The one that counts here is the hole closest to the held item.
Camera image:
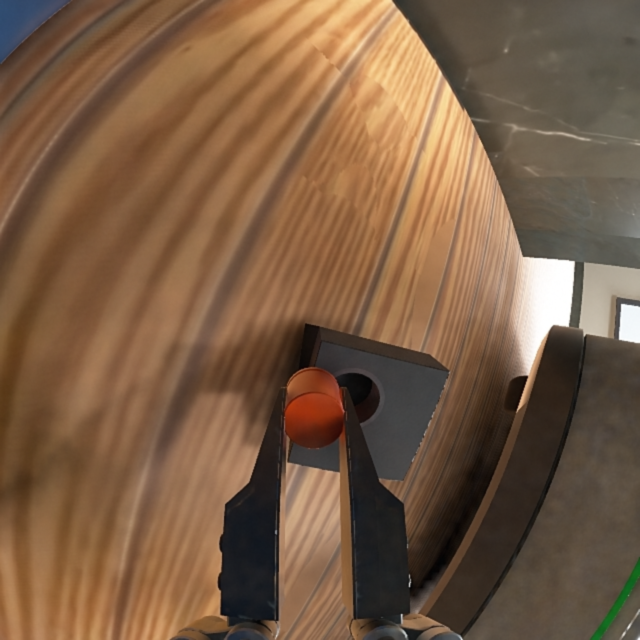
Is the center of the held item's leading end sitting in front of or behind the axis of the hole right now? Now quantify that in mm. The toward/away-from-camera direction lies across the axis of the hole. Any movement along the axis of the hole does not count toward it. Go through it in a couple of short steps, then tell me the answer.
Leading end at [312, 392], hole at [351, 400]
Gap along the axis ≈ 0.8 mm
Pushed straight in, it lands at [312, 391]
Its miss has a component of 14.1 px toward the viewer
Scale that way ≈ 2.72 px/mm
Offset = 14.1 / 2.72 = 5.2 mm
Answer: In front, 5.2 mm
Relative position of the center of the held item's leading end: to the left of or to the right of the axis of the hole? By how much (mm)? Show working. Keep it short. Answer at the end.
Leading end at [312, 392], hole at [351, 400]
Gap along the axis ≈ 0.8 mm
Pushed straight in, it lands at [312, 391]
Its miss has a component of 36.8 px to the left
Scale that way ≈ 3.02 px/mm
Offset = 36.8 / 3.02 = 12.2 mm
Answer: Left, 12.2 mm
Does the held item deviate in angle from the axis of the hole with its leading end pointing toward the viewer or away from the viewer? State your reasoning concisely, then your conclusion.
Leading end at [312, 392]
20 mm back along its center line: [313, 416]
If it were straight, that would be at [312, 422]
The difference has a component of 5.6 px toward the viewer
At about 3.26 px/mm, that's 5.6 / 3.26 = 1.7 mm
Its rear end leans asin(1.7 / 20) = 5° that way, so its leading end points away from the viewer
Answer: Away
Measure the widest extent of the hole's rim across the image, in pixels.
59 px
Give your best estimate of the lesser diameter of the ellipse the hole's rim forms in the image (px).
52 px
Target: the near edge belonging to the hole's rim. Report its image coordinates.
[347, 373]
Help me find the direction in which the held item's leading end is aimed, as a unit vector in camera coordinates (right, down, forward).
[-0.04, -0.09, 1.00]
